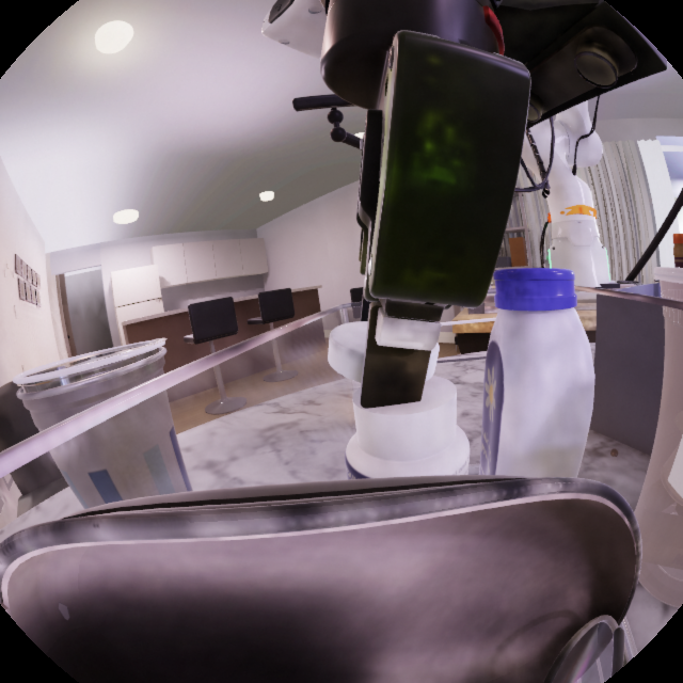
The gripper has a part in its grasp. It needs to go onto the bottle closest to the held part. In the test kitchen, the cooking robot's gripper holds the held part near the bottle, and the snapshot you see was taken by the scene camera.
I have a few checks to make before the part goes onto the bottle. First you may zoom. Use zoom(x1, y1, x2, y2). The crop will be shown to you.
zoom(260, 260, 480, 480)
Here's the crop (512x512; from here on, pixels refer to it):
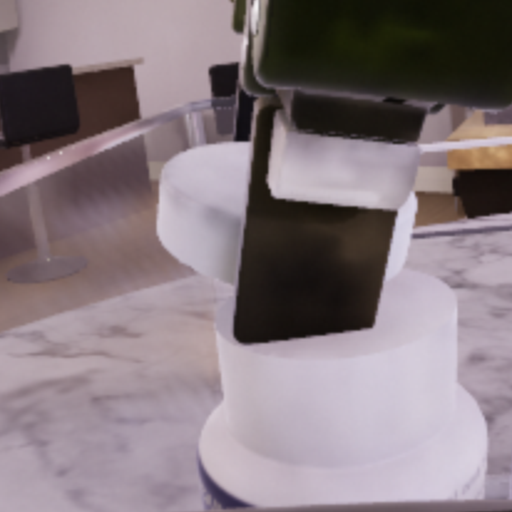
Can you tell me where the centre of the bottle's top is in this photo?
(335, 305)
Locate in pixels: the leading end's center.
(282, 235)
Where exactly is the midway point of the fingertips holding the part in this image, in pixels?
(283, 274)
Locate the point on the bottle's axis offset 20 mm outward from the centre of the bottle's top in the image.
(325, 188)
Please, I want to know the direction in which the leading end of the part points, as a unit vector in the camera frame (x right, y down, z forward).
[-0.07, 0.94, 0.35]
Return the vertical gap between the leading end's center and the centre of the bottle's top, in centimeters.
0.84 cm
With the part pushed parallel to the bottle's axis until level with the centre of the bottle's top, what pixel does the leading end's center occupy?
(286, 278)
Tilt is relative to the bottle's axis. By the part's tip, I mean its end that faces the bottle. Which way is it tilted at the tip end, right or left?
left
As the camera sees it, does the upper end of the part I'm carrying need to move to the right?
No
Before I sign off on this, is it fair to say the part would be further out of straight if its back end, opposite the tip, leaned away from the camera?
No
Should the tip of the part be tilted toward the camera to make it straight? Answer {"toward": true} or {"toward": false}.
{"toward": true}
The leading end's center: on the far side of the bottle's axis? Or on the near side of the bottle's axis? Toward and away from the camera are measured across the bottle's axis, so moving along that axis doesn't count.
Far side
